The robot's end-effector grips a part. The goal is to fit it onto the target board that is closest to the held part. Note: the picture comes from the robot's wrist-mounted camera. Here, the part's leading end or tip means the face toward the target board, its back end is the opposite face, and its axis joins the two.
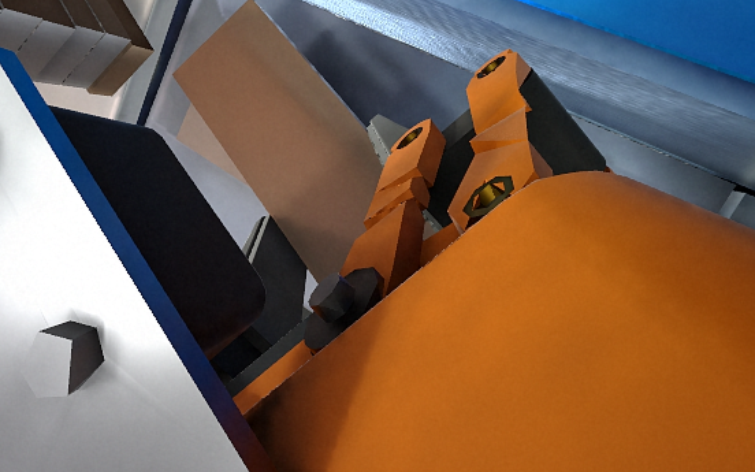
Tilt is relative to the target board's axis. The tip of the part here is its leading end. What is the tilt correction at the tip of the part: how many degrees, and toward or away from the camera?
6.3° toward the camera
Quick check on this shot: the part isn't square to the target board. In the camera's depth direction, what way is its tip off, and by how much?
Away from the camera, 6.3°
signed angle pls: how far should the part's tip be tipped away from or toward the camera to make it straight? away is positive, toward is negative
-6.3°
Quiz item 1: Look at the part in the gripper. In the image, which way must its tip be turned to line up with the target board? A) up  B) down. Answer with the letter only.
A
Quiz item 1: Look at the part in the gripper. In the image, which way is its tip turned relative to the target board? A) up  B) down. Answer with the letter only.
B
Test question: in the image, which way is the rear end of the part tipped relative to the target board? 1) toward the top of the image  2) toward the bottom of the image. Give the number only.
1
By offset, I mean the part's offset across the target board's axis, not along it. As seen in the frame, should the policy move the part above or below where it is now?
Above
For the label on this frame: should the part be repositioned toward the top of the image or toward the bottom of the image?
Top
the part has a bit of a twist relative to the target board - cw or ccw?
cw
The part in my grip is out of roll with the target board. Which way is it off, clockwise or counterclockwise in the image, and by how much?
Clockwise, by 19.9°.
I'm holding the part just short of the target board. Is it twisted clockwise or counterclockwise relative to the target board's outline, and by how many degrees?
Clockwise, 19.9 degrees.
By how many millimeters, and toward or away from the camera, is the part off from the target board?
10 mm toward the camera.
